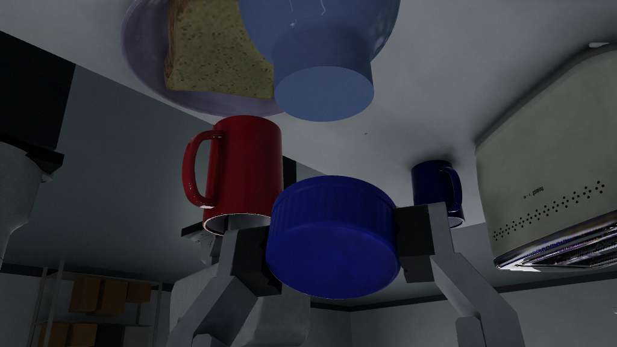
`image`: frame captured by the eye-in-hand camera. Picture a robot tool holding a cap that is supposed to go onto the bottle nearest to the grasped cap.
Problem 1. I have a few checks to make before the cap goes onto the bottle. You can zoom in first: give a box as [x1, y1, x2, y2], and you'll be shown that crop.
[180, 0, 490, 310]
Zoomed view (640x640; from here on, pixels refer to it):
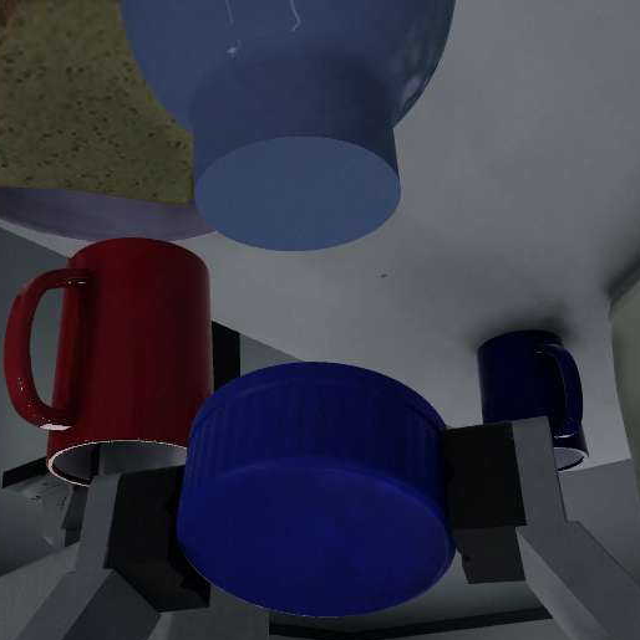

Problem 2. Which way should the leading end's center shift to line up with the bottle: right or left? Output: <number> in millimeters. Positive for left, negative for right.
1.2

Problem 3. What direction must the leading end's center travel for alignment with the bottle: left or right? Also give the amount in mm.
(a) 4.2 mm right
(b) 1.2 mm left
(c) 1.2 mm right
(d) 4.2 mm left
b

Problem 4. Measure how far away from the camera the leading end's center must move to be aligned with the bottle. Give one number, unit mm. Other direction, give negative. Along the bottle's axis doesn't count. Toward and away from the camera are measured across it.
-5.7

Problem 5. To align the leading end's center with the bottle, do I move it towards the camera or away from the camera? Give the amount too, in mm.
Towards, 5.7 mm

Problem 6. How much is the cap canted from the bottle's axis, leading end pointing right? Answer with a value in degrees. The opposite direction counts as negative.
5.4

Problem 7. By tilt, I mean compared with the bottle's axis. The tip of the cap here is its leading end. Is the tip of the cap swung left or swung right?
It's swung right.

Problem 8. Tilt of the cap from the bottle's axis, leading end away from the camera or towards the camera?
Away

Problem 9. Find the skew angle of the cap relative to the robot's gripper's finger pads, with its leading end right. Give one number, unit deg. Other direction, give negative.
0.6
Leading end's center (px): x=319, y=452
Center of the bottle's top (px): x=298, y=199
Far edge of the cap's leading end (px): x=318, y=528
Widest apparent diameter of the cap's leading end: 262 px
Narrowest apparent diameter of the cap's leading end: 167 px
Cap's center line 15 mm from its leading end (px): x=314, y=532
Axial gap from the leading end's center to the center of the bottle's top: 43.0 mm
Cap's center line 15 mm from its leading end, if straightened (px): x=324, y=548
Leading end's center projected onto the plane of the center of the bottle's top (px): x=306, y=217
